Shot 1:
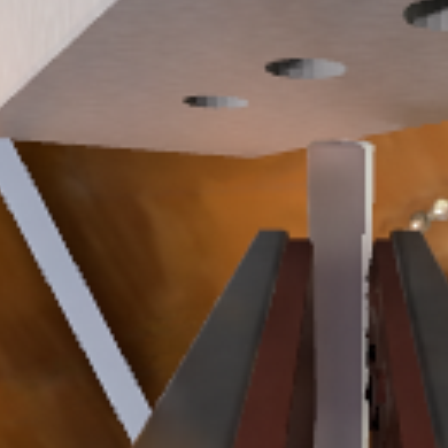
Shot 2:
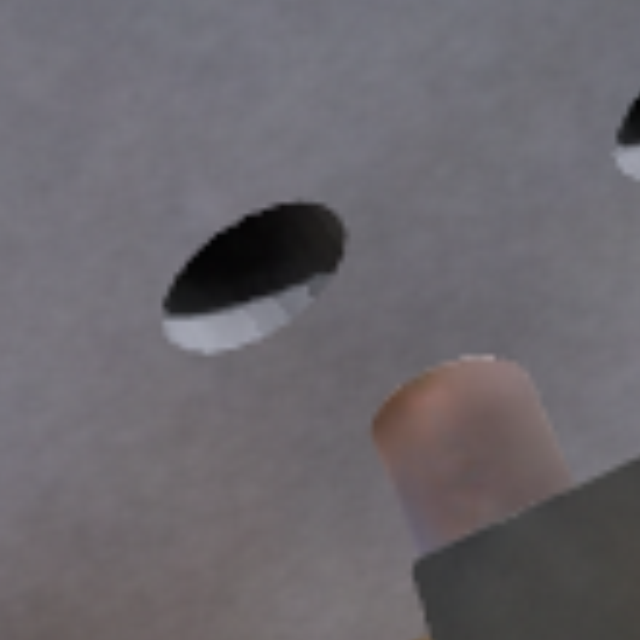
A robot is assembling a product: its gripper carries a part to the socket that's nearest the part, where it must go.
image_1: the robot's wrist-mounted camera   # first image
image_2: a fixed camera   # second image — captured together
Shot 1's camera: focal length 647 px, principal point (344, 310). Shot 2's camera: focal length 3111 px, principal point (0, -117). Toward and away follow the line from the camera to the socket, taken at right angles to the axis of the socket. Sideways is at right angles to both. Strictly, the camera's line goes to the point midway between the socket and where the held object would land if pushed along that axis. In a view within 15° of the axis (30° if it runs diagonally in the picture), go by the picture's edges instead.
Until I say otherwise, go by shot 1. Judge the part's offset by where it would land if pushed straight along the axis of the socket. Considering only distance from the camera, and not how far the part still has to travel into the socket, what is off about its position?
It is too close to the camera
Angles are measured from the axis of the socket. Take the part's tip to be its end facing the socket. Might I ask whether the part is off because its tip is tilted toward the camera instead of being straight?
Yes
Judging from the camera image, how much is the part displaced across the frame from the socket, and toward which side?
3.8 mm toward the right
